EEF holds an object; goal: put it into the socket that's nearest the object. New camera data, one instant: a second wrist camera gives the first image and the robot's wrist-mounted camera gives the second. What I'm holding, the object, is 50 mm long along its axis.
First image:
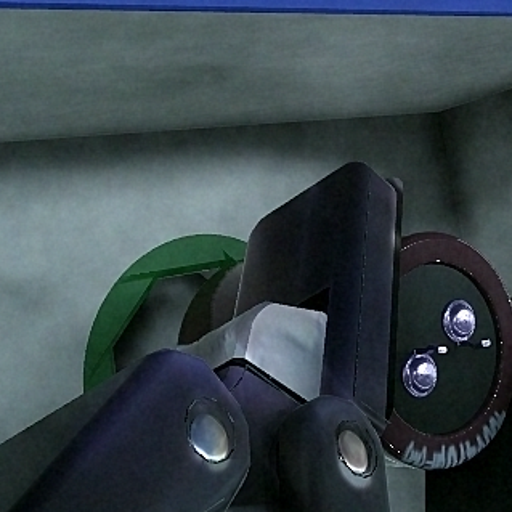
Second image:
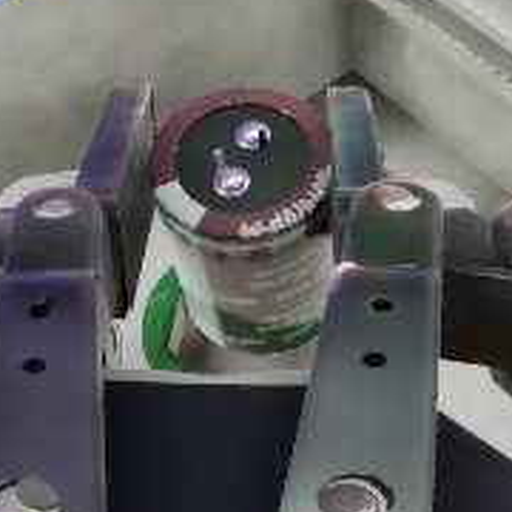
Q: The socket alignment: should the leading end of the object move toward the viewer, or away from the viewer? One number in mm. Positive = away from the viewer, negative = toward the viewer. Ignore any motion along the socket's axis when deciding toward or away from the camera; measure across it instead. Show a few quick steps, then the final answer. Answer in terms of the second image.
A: The second image: leading end at (263, 289), socket at (250, 323)
The first image: leading end at (256, 351), socket at (210, 368)
Let g be the gap along the axis, d the offset away from the second image's camera, and s the offset to the right in the second image
s ≈ 3.8 mm
In the second image it looks 6.2 mm out along the axis: 0.48 g + 0.88 d - 0.02 s = 6.2
In the first image it looks -2.0 mm across the axis (down is positive): -0.94 d + 0.35 s = -2.0
Solving: g = 6.6 mm, d = 3.5 mm
Answer: -3.5

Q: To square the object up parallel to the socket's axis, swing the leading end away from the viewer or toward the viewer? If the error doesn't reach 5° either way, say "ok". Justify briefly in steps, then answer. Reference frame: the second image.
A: Leading end at (263, 289)
50 mm back along its center line: (239, 141)
If it were straight, that would be at (238, 132)
The difference has a component of 9.5 px toward the viewer
At about 4.86 px/mm, that's 9.5 / 4.86 = 2.0 mm
Its back end leans asin(2.0 / 50) = 2° that way, so its leading end points away from the viewer
Answer: ok
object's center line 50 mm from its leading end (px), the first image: (462, 346)
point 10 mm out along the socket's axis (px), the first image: (243, 365)
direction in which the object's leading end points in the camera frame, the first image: [-0.65, 0.22, 0.73]
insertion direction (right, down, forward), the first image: [-0.66, 0.25, 0.71]
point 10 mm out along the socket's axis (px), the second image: (245, 299)
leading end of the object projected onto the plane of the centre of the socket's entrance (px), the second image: (266, 305)
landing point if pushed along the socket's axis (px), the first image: (235, 353)
